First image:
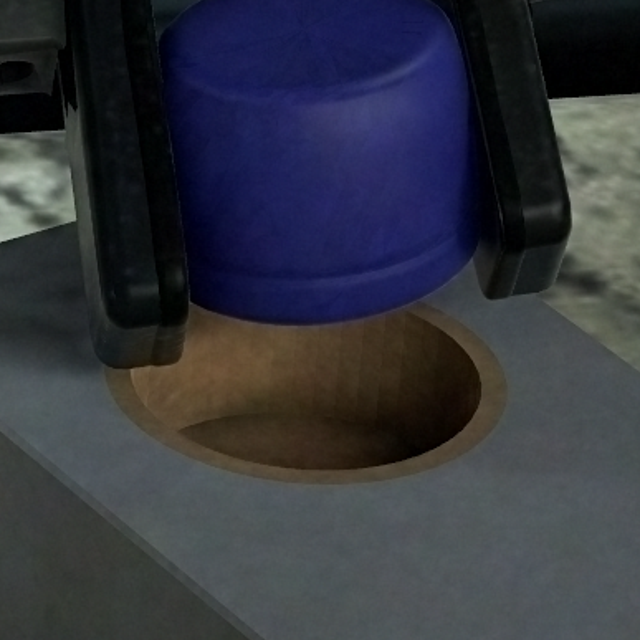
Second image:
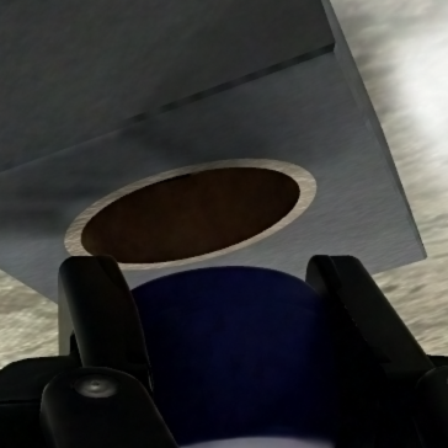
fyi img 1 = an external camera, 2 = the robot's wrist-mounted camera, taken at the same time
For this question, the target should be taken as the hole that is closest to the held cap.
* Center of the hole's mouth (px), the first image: (306, 377)
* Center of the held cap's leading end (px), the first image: (317, 255)
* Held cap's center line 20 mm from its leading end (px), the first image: (301, 63)
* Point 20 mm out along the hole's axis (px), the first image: (322, 190)
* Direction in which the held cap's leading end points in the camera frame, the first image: [0.10, 0.86, 0.49]
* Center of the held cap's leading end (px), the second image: (211, 303)
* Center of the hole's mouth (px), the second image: (189, 219)
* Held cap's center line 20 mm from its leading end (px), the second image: (226, 442)
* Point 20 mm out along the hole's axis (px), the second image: (223, 348)
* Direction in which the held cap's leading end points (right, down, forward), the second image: [-0.02, -0.88, 0.47]
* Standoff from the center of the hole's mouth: 13 mm
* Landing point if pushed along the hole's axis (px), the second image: (189, 219)
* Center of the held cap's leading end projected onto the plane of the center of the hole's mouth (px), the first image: (306, 378)
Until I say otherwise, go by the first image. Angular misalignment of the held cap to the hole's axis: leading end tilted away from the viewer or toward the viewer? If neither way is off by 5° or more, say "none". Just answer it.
none
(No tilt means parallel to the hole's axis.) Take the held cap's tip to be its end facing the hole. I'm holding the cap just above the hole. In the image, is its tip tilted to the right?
Yes
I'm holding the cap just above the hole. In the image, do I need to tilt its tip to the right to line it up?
No
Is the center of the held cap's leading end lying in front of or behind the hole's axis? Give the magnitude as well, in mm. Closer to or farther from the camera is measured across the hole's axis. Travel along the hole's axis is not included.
0 mm
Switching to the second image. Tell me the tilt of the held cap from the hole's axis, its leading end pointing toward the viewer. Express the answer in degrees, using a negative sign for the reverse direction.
-3.8
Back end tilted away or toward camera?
toward
